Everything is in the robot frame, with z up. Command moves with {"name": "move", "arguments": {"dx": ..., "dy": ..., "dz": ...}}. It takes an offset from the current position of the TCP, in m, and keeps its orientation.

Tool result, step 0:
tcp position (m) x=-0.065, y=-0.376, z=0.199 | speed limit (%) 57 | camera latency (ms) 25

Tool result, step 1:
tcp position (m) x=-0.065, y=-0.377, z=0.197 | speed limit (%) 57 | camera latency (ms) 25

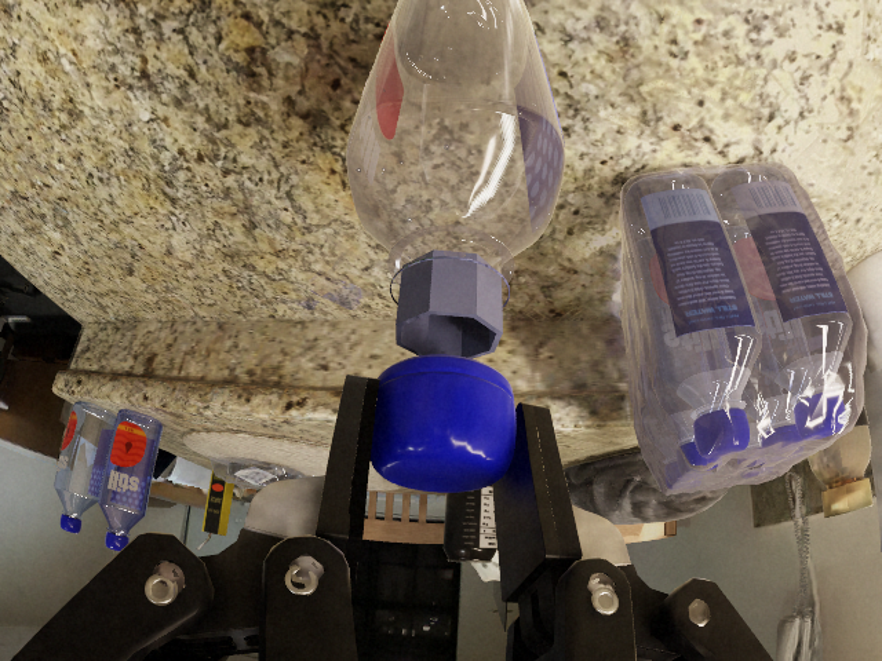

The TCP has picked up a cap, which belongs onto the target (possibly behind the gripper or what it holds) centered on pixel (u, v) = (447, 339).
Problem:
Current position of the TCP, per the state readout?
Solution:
x=-0.065, y=-0.377, z=0.197

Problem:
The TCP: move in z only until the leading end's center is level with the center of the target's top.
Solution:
{"name": "move", "arguments": {"dx": 0.000, "dy": 0.000, "dz": -0.013}}

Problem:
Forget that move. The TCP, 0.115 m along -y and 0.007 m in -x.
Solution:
{"name": "move", "arguments": {"dx": -0.007, "dy": -0.115, "dz": 0.000}}
